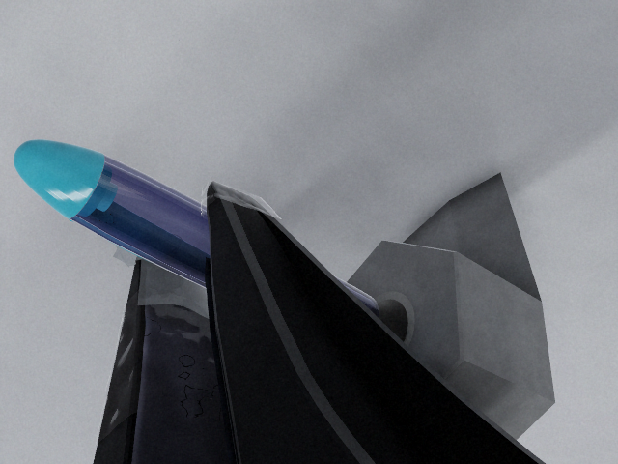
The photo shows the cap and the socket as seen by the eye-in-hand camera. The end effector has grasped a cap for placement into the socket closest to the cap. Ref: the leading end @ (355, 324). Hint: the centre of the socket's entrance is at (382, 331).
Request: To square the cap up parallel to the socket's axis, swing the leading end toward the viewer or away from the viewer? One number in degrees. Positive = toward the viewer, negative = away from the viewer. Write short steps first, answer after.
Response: If it were straight, the cap would be seen about 51° from end-on
It's seen about 51° from end-on
Its tail end leans 51 - 51 = 0°
=> 0
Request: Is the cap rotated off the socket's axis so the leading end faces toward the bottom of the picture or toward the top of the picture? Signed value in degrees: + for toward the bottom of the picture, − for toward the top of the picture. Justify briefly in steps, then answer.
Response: Leading end at (355, 324)
50 mm back along its center line: (123, 204)
If it were straight, that would be at (116, 216)
The difference has a component of 13.1 px toward the top of the picture
At about 6.72 px/mm, that's 13.1 / 6.72 = 1.9 mm
Its tail end leans asin(1.9 / 50) = 2° that way, so its leading end points toward the bottom of the picture
=> 2
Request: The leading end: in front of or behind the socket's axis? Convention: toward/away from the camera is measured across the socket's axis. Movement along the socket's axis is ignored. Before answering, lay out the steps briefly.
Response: Leading end at (355, 324), socket at (382, 331)
Gap along the axis ≈ 3.3 mm
Pushed straight in, it lands at (368, 329)
Its miss has a component of 13.3 px away from the viewer
Scale that way ≈ 3.5 px/mm
Offset = 13.3 / 3.5 = 3.8 mm
=> Behind
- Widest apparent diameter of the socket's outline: 69 px
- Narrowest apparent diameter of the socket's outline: 46 px
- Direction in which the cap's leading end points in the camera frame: [0.73, 0.43, 0.54]
